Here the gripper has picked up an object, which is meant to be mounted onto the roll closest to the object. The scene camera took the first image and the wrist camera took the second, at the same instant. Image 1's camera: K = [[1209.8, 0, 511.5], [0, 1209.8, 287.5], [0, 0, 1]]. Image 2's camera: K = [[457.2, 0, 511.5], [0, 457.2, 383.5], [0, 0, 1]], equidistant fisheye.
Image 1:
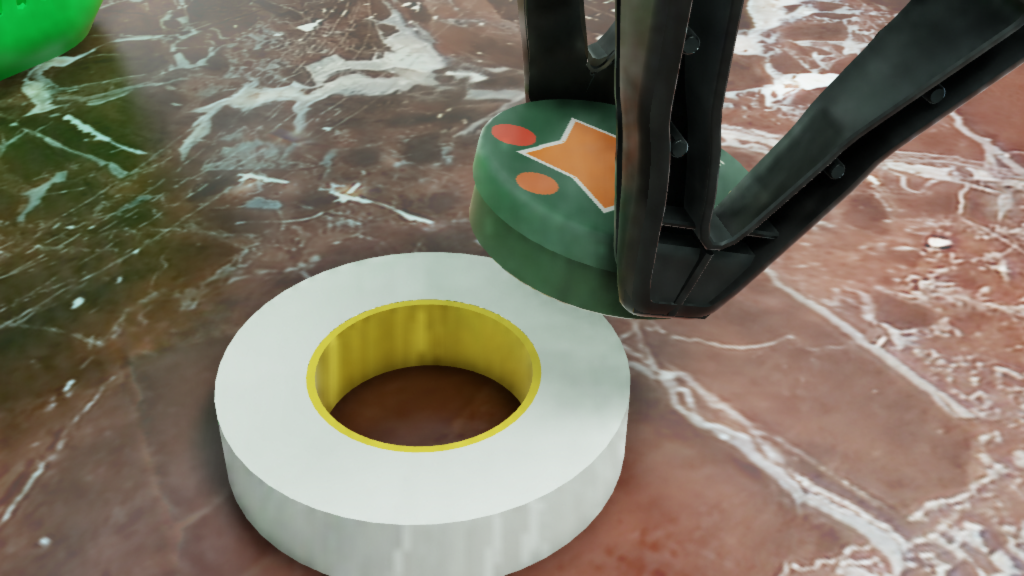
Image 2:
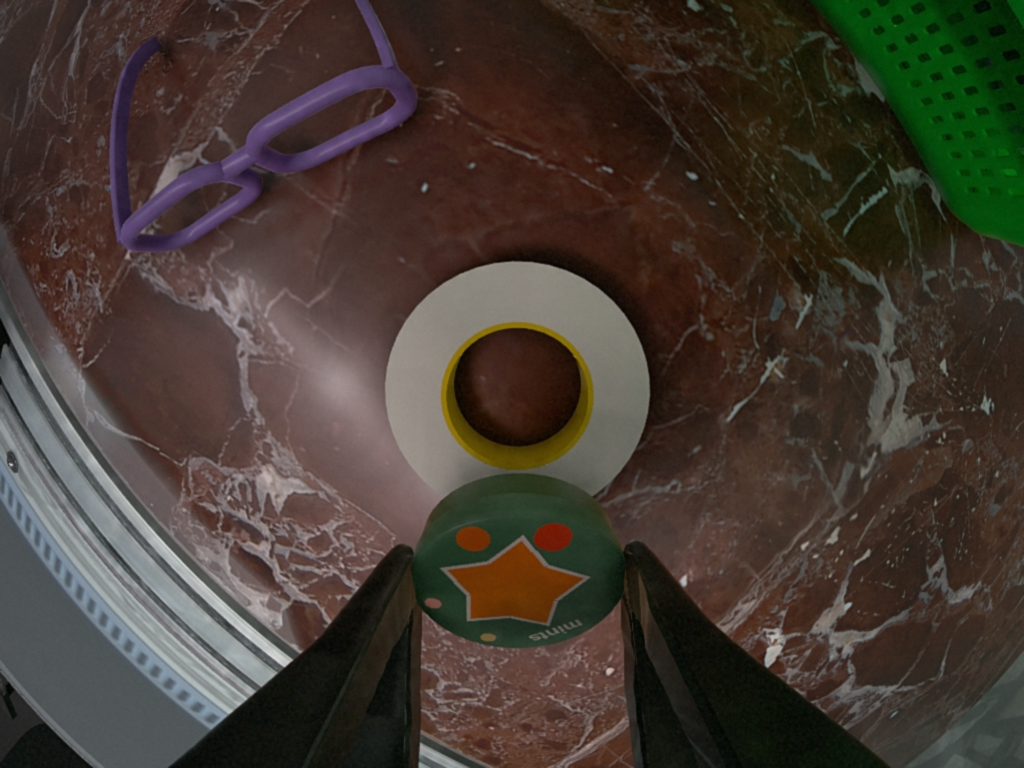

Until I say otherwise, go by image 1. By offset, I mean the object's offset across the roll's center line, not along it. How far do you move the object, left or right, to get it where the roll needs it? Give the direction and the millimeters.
30.2 mm left

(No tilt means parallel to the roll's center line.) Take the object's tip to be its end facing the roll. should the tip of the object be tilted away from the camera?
yes

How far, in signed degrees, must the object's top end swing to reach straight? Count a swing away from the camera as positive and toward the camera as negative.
-4°

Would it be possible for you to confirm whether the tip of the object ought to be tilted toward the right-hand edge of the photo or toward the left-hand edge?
It ought to be tilted toward the right-hand edge.

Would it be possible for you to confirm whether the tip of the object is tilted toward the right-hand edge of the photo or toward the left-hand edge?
It is tilted toward the left-hand edge.

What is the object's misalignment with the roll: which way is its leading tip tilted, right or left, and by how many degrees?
Left, 12 degrees

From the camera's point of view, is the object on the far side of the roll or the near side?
The far side

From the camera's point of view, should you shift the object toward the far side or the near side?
The near side

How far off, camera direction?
6.9 mm too far from the camera.
